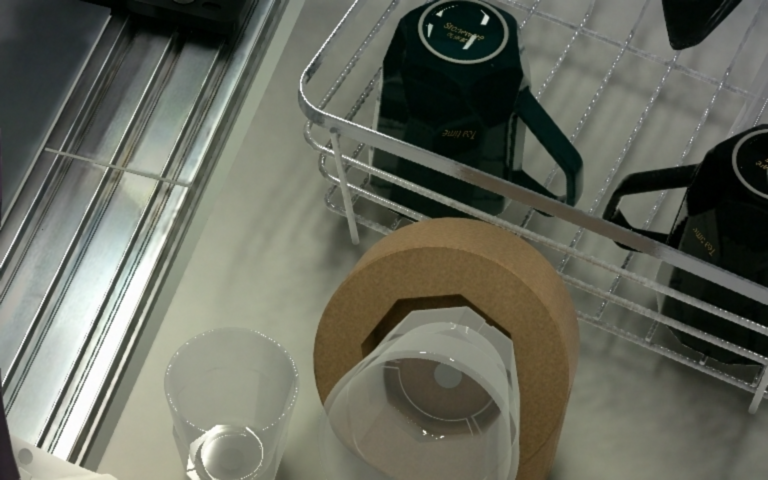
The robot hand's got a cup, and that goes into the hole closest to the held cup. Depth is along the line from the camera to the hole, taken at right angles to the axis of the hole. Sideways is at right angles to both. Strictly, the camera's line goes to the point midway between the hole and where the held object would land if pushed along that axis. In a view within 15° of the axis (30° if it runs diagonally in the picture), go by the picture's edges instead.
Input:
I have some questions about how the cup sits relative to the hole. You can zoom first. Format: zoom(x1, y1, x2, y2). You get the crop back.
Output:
zoom(350, 160, 670, 480)
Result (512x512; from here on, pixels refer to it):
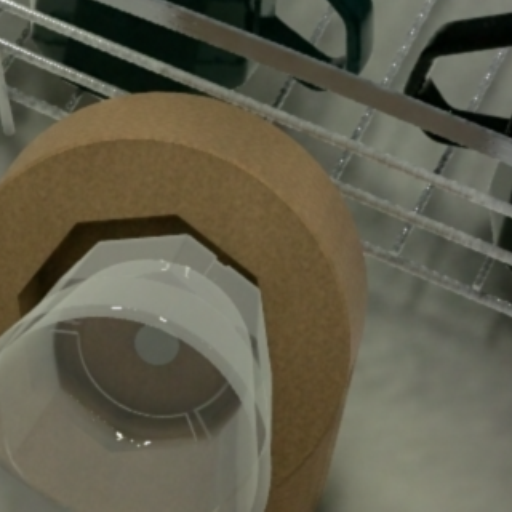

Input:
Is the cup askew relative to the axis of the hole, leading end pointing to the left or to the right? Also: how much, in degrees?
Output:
Left, 1.3°
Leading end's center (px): (158, 339)
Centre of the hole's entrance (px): (143, 334)
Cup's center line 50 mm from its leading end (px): (130, 404)
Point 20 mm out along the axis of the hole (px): (130, 358)
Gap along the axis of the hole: 2.4 mm
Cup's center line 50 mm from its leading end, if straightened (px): (128, 400)
